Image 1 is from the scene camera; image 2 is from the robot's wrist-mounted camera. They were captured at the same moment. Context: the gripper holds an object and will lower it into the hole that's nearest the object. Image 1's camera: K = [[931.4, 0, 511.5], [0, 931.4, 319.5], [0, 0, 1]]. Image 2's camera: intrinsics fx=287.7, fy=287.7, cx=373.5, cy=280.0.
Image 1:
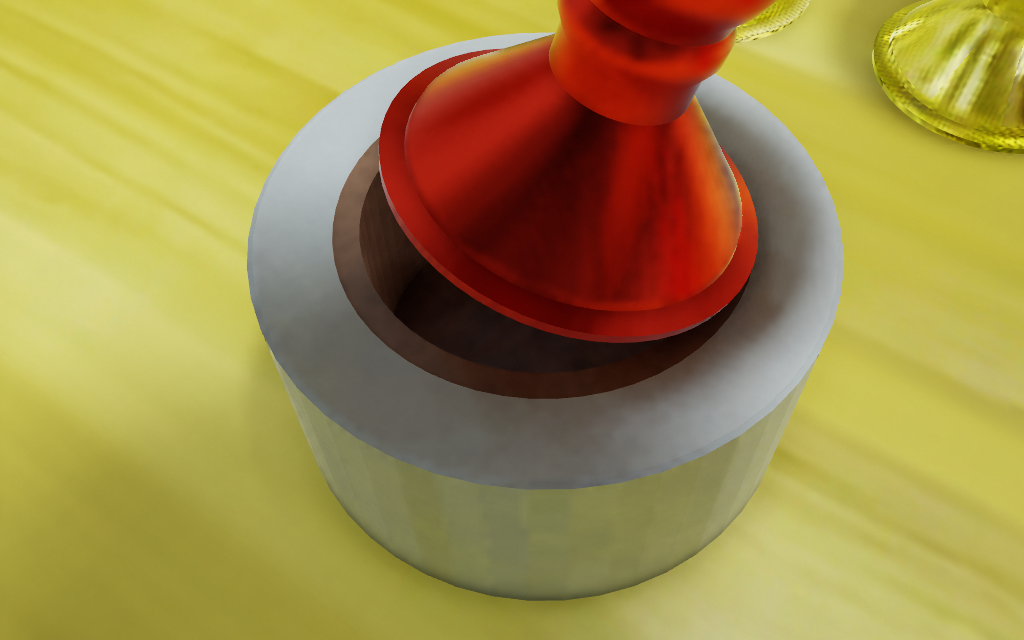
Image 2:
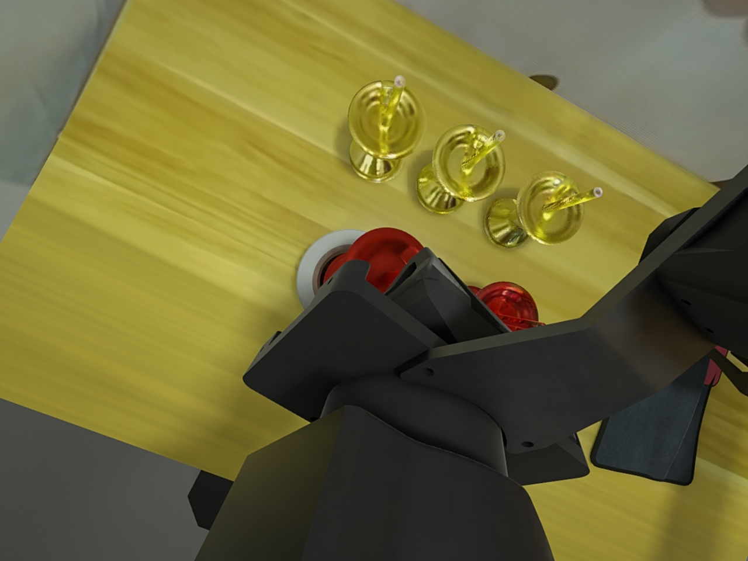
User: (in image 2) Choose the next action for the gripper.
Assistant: Swing the object's tail end 16° to the left and 5° toward the bottom of the picture, pivoting on its leading end. Shift the object 5.2 mm to the left and 3.1 mm toward the top of the picture. Then guide it straight in.
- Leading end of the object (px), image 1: [571, 184]
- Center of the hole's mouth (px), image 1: [542, 217]
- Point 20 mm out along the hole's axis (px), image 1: [543, 134]
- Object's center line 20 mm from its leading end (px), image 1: [613, 89]
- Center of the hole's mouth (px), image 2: [350, 282]
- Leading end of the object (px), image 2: [356, 285]
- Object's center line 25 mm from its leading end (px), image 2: [366, 283]
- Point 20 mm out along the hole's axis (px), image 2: [351, 282]
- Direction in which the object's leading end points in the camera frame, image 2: [-0.38, 0.09, 0.92]
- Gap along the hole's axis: 12.3 mm
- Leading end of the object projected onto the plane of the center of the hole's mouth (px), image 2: [356, 285]
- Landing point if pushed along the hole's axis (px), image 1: [569, 233]
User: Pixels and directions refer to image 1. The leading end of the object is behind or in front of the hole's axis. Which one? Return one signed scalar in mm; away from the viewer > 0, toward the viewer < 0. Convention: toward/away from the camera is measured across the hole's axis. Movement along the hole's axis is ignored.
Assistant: -3.6
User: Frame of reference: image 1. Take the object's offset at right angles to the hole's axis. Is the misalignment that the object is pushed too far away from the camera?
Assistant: No
